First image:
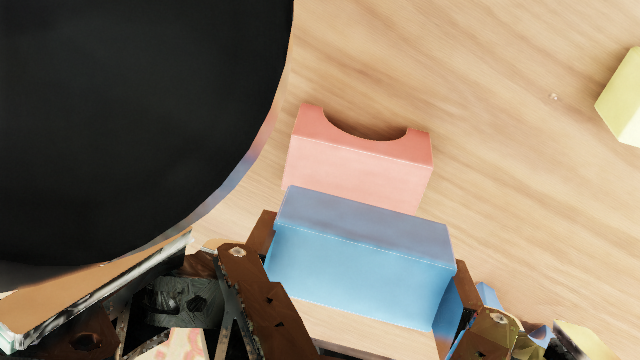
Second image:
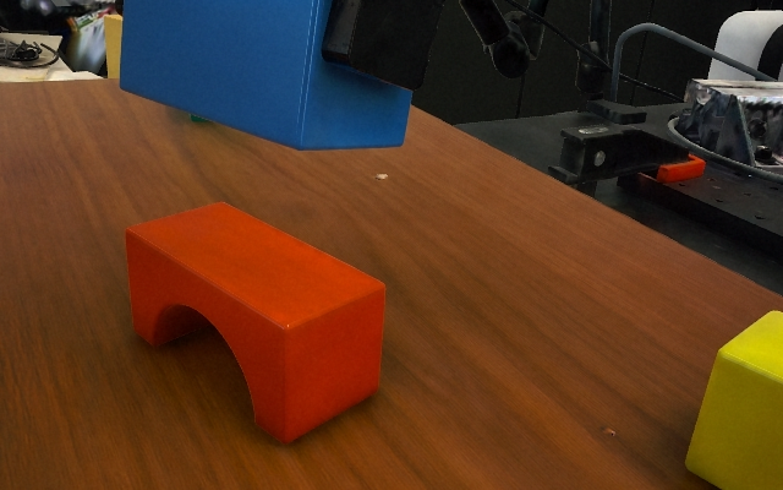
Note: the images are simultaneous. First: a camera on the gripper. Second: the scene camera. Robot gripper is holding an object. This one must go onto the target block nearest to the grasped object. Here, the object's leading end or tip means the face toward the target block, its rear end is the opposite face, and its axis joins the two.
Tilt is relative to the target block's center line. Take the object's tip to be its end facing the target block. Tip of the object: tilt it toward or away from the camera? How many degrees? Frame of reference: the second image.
Away, 7.3°

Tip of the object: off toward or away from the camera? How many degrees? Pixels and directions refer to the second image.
Toward, 7.3°

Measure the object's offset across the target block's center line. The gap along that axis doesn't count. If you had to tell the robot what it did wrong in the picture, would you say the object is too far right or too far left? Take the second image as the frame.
I'd say it's too far right.

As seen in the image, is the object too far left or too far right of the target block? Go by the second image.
Too far right

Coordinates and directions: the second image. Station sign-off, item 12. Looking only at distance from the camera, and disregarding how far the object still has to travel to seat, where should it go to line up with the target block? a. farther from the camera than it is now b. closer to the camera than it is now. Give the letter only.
a

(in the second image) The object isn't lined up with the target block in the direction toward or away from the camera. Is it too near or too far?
Too near

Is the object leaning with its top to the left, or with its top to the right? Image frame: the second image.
Top to the right

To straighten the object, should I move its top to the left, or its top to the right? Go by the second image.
Top to the left
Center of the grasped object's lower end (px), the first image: [358, 235]
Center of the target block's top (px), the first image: [355, 179]
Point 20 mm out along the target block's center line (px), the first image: [352, 208]
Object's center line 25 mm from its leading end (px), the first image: [355, 274]
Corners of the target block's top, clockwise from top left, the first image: [291, 134], [434, 167], [413, 221], [280, 191]
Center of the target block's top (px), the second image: [249, 253]
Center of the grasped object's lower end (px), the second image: [253, 117]
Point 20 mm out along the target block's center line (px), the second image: [250, 171]
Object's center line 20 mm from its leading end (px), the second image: [263, 17]
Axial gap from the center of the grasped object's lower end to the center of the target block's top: 33.1 mm
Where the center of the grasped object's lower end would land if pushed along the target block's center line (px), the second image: [253, 261]
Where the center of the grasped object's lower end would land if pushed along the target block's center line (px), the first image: [362, 184]
